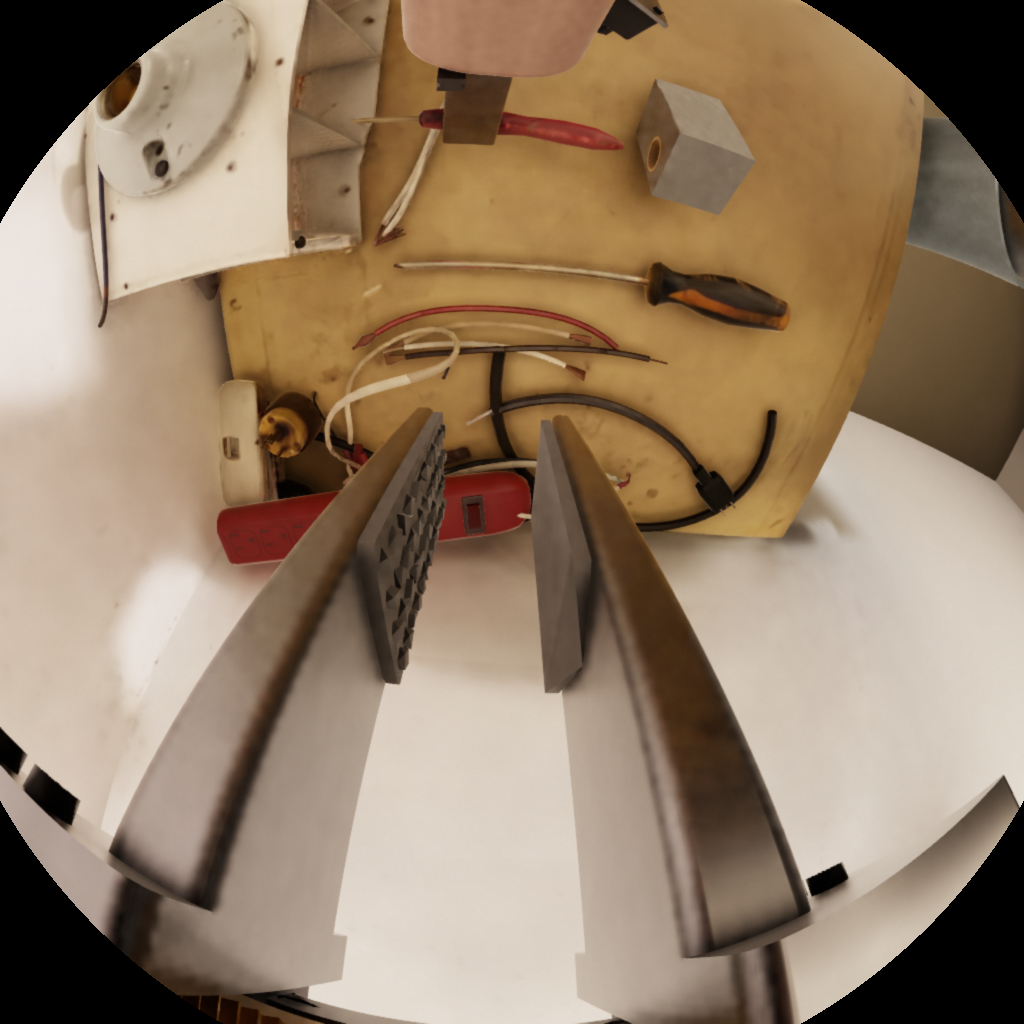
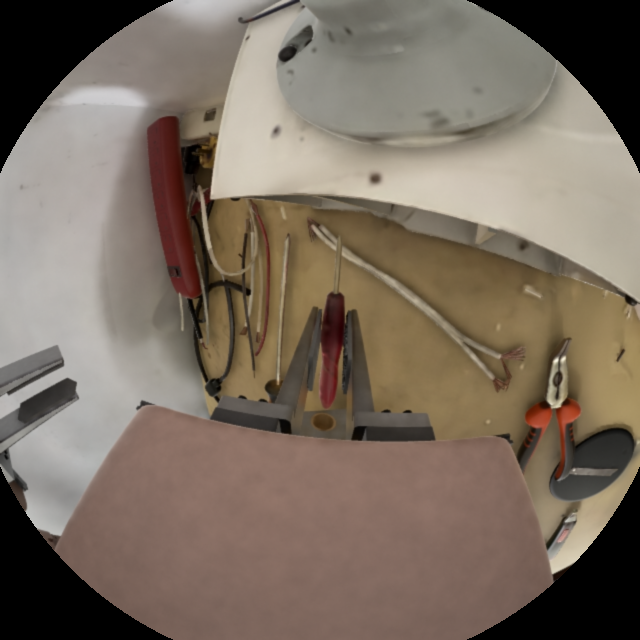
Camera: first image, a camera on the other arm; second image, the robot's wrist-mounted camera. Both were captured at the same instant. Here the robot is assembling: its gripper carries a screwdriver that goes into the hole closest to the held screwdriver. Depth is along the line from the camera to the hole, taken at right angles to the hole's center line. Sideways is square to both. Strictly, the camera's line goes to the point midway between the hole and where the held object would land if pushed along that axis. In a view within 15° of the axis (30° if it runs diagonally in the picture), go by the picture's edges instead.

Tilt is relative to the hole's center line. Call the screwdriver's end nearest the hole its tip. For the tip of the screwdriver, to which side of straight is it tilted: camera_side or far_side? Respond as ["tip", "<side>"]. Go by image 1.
["tip", "far_side"]
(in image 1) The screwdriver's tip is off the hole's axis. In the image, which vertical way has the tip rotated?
Down
